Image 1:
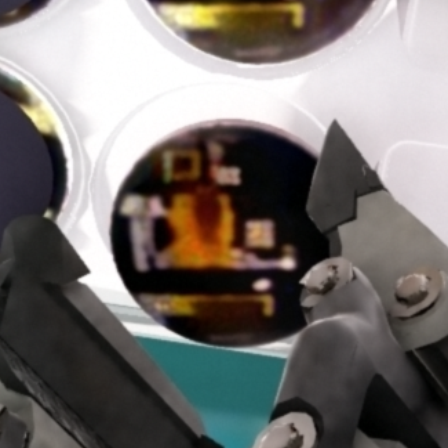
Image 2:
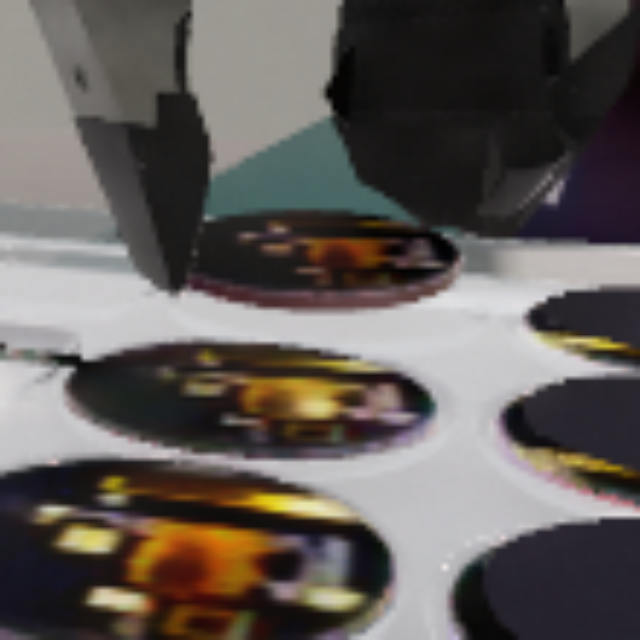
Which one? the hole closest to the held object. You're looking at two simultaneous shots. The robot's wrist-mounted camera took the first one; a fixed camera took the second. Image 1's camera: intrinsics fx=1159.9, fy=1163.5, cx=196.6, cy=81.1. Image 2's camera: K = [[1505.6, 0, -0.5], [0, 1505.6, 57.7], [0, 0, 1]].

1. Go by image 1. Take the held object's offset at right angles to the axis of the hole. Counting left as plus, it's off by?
-2.7 mm
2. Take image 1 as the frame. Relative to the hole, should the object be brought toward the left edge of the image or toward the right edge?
It should be brought toward the left edge.
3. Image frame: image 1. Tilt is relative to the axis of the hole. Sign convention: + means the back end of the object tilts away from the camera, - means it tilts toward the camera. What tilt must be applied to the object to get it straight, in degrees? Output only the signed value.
+5
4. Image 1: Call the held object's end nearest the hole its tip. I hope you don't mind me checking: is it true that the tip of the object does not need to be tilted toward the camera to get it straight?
No
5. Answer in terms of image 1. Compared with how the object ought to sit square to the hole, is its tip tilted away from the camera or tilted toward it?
Away from the camera
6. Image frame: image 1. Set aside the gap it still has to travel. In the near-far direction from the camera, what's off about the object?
It's too far from the camera.
